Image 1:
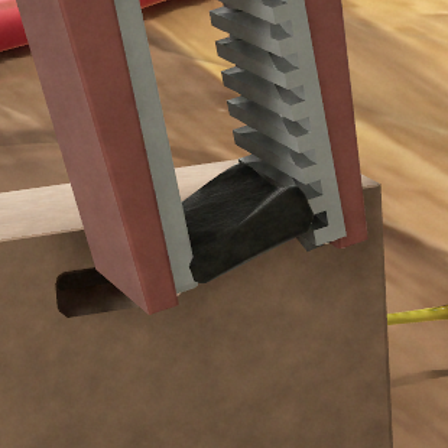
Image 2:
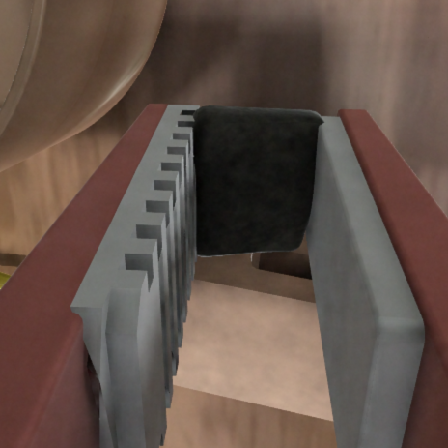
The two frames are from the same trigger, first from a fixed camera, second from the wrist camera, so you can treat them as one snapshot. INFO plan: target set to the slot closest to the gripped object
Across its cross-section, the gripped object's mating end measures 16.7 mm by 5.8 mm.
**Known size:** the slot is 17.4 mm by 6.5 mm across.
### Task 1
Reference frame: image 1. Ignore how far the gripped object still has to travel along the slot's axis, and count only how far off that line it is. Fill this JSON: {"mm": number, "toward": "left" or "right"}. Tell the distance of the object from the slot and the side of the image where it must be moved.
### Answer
{"mm": 7, "toward": "left"}
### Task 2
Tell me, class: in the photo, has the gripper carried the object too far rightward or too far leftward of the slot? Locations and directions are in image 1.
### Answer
It has carried it too far rightward.
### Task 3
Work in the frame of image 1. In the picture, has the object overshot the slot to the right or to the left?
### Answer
It has overshot to the right.
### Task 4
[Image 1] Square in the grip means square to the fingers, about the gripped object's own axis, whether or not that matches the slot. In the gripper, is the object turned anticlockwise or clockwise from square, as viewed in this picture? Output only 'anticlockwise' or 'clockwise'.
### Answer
anticlockwise
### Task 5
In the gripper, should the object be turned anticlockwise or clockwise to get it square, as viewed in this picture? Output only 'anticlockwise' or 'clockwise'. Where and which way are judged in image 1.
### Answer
clockwise
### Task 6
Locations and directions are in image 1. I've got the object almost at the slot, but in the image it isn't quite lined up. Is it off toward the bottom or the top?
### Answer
top
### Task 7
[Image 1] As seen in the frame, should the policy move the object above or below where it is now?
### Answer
Below
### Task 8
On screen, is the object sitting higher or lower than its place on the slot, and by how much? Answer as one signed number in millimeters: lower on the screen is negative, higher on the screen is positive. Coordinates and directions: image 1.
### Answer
+13 mm
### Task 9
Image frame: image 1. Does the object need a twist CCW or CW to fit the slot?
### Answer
It needs a 20° twist CW.
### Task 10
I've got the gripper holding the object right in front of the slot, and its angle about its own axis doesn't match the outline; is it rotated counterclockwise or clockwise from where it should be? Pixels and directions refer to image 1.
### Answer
It's rotated 20° counterclockwise from where it should be.
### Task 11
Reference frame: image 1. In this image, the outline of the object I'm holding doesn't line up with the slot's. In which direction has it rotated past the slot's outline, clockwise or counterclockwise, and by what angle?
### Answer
Counterclockwise, 20°.
